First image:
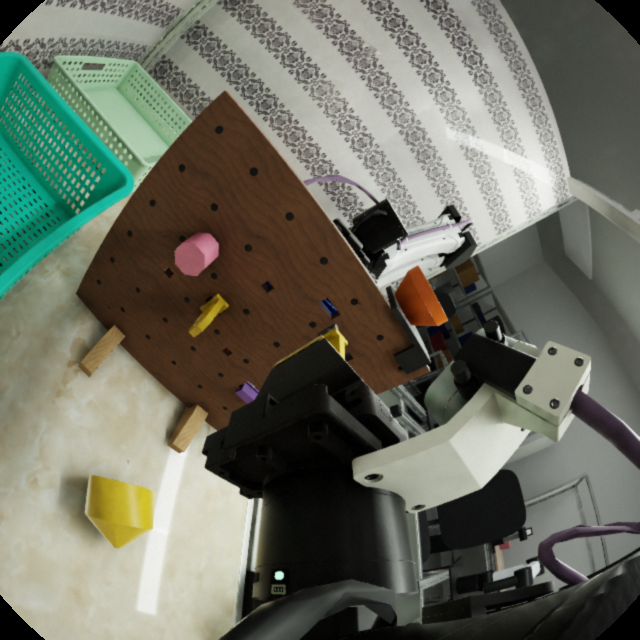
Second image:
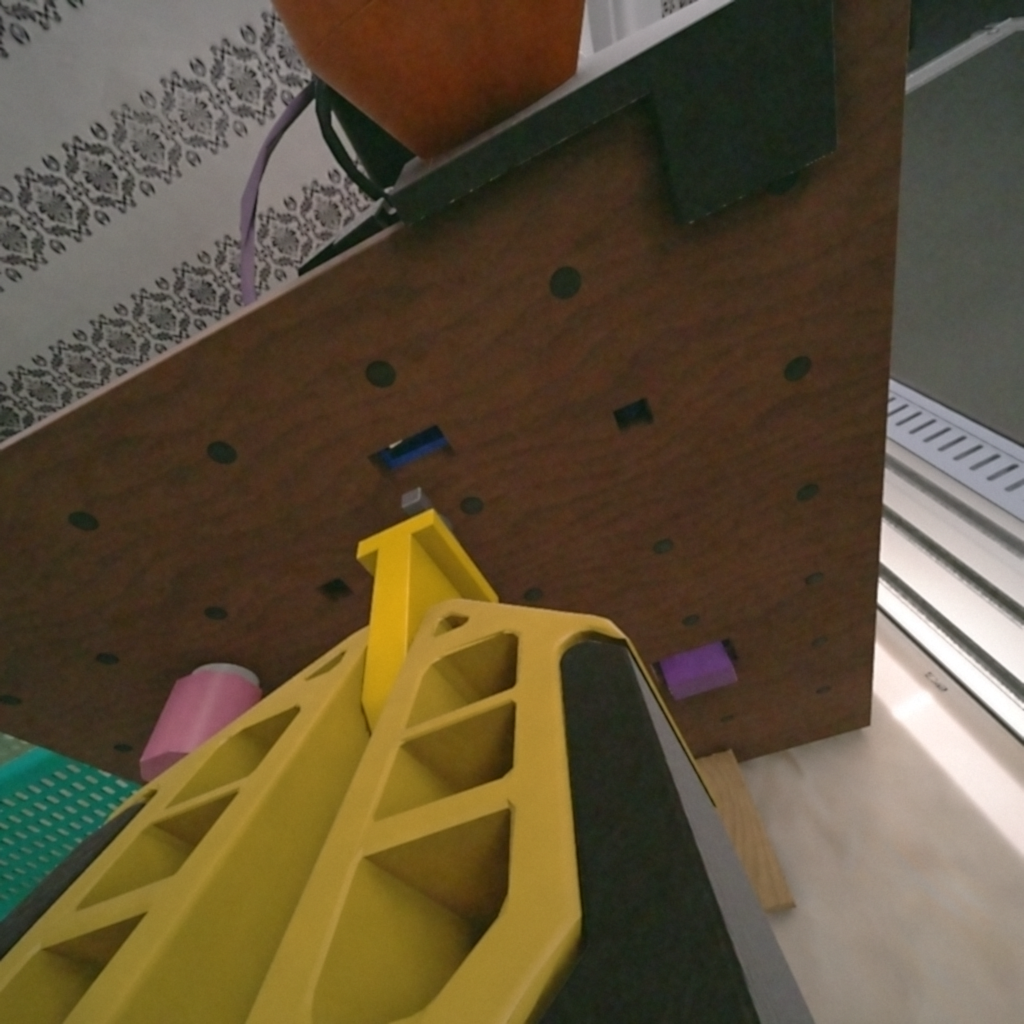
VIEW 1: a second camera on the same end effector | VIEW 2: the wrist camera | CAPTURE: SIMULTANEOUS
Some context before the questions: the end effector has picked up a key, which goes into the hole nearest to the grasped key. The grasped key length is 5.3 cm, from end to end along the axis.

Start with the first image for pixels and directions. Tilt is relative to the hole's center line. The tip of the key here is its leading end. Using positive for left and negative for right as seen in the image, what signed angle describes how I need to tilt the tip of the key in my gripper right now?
-4°

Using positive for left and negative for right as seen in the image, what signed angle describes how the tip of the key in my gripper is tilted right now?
4°

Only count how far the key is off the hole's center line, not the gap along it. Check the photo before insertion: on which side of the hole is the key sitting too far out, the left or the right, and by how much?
The right, 1.4 mm

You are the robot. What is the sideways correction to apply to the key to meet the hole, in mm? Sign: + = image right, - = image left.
-1.4 mm

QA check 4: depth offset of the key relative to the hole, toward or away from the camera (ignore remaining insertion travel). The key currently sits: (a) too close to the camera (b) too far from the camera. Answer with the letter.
b

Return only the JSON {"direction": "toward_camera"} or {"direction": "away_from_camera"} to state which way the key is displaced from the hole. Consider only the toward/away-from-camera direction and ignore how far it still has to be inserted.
{"direction": "away_from_camera"}

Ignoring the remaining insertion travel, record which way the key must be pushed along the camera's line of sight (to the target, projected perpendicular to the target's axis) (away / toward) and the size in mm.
Toward, 4.4 mm
